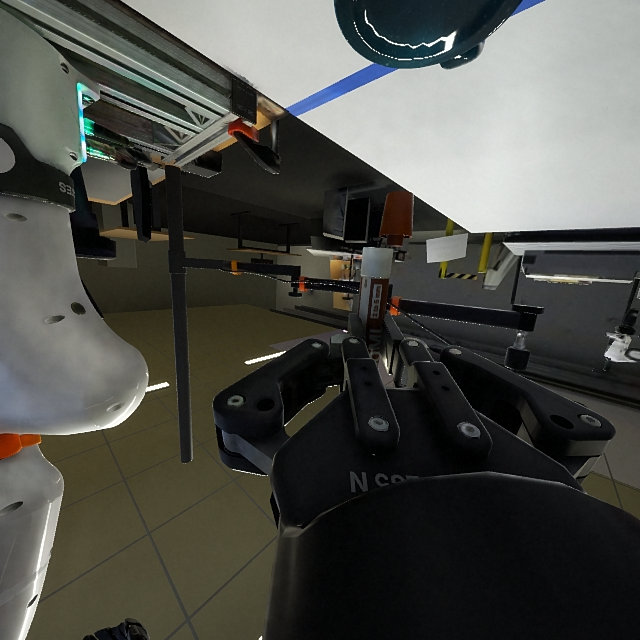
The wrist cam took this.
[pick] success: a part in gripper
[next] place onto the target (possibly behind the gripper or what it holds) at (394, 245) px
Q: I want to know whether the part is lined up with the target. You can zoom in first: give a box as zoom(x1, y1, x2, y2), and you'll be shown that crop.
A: zoom(340, 200, 440, 300)
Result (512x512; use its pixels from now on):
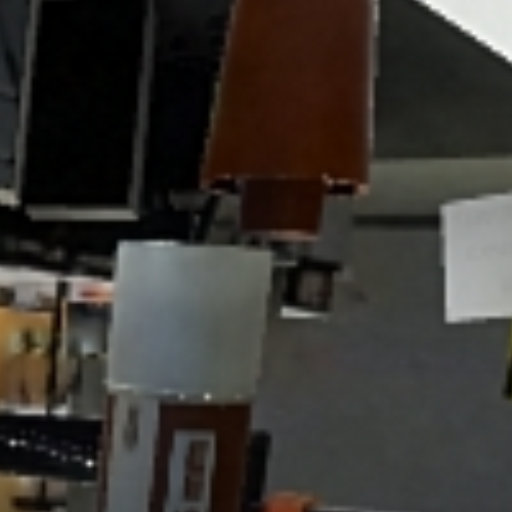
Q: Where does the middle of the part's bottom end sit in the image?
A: (195, 244)
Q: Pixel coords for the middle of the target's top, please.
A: (277, 235)
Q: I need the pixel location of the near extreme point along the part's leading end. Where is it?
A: (193, 244)
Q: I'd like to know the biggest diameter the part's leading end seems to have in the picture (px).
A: 156 px
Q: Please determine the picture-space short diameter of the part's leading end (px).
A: 1 px
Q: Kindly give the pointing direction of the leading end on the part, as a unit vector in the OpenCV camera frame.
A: [0.05, -0.96, -0.27]
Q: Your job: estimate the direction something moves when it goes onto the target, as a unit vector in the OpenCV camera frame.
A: [0.06, -0.98, -0.20]
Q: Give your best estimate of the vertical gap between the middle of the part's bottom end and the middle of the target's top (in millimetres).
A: 1.4 mm
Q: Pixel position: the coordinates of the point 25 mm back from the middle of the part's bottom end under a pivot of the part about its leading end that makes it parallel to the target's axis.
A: (173, 459)
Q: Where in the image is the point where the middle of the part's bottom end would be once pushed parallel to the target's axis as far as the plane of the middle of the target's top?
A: (196, 232)
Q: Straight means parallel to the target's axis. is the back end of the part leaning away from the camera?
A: yes
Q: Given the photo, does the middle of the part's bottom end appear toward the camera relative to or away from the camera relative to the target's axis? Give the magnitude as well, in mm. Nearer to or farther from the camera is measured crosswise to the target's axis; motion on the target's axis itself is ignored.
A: Can't tell exactly from this view: somewhere between 14.0 mm toward and 9.0 mm away. I'd look again from closer, or from another side.
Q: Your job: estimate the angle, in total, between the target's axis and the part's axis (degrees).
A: 5°
